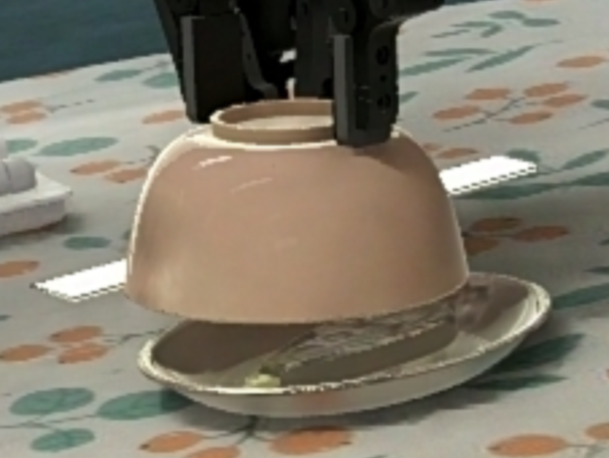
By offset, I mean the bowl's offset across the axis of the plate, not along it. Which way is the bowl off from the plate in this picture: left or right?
left
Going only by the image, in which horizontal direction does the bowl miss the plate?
Leftward
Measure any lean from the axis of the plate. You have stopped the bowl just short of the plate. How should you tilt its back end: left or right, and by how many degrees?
Left, 5.9°
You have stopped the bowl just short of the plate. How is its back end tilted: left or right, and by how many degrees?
Right, 5.9°
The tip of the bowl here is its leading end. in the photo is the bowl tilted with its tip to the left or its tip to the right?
left
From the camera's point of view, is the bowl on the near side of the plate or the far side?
The far side.
